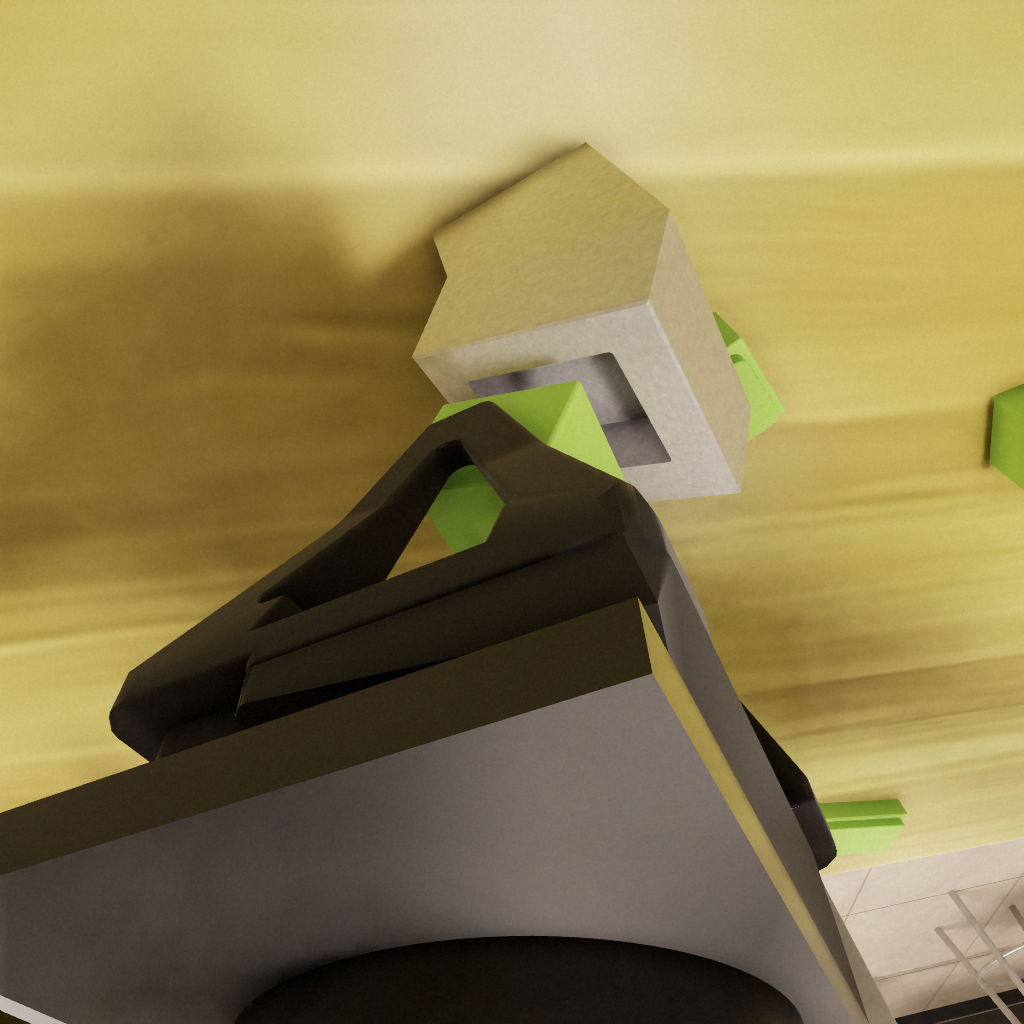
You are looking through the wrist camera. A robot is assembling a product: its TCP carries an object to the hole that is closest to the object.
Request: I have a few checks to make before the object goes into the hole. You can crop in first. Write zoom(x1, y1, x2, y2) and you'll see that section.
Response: zoom(300, 170, 780, 650)
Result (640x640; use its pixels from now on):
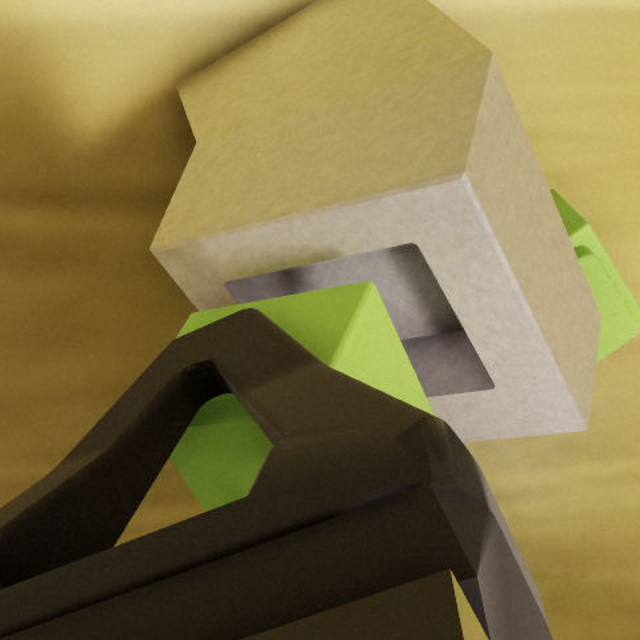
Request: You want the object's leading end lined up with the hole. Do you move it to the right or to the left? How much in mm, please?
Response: 4.5 mm right
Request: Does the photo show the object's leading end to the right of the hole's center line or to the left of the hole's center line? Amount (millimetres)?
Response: 4.5 mm left
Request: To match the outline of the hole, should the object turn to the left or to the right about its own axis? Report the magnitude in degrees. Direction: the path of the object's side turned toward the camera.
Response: 0.5° left
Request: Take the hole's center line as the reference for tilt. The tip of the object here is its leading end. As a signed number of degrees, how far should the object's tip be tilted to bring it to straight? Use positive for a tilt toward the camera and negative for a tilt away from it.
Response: +8.2°
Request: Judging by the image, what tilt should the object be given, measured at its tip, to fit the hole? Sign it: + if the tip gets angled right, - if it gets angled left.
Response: -6.4°
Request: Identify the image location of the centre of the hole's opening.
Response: [361, 336]
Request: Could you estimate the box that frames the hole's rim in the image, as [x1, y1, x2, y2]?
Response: [221, 241, 497, 410]
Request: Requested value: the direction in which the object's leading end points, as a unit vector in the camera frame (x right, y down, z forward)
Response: [0.34, -0.70, 0.63]
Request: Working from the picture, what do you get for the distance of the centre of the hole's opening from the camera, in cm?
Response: 16.7 cm
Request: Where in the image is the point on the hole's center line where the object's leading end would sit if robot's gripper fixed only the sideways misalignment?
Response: [346, 388]
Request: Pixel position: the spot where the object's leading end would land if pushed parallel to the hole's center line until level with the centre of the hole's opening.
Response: [335, 326]
